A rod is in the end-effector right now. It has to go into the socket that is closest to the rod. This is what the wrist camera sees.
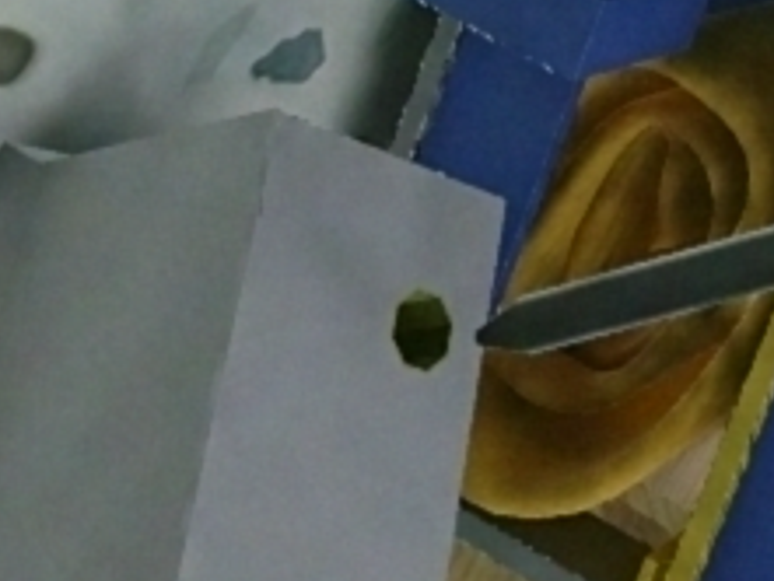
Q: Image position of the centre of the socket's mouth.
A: [422, 330]
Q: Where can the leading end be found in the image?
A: [479, 338]
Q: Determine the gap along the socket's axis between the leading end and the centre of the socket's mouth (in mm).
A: 12.0
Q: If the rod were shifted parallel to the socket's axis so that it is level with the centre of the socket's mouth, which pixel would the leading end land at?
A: [403, 350]
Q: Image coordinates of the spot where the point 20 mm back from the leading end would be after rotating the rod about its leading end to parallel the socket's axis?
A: [614, 315]
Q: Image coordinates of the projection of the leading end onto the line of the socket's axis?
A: [498, 317]
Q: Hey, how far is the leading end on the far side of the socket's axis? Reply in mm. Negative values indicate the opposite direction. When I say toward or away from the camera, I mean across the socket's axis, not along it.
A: -3.3
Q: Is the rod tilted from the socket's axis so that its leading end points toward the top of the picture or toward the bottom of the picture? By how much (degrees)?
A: 4° down
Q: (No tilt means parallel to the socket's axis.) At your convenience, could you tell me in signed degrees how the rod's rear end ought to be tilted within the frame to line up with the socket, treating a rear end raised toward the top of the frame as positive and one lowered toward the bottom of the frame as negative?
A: -4°
